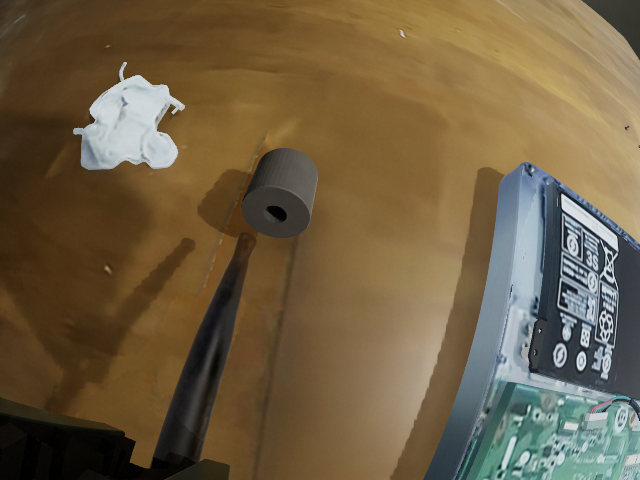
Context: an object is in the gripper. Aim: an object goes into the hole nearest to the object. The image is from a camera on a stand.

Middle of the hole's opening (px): [275, 214]
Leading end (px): [247, 240]
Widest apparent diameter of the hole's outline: 24 px
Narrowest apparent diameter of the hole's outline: 17 px
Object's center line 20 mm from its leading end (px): [224, 299]
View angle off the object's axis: 42°
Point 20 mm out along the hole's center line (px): [259, 269]
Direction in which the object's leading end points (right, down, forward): [0.07, -0.62, 0.78]
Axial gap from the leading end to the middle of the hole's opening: 14 mm
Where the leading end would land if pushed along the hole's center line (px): [259, 203]
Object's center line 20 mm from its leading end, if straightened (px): [225, 308]
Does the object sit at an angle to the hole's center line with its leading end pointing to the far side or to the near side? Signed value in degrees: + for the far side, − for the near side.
10
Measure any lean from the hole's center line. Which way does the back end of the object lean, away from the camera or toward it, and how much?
Toward the camera, 10 degrees.
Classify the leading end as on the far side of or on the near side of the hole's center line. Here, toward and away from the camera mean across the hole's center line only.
Near side
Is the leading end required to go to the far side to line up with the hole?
Yes
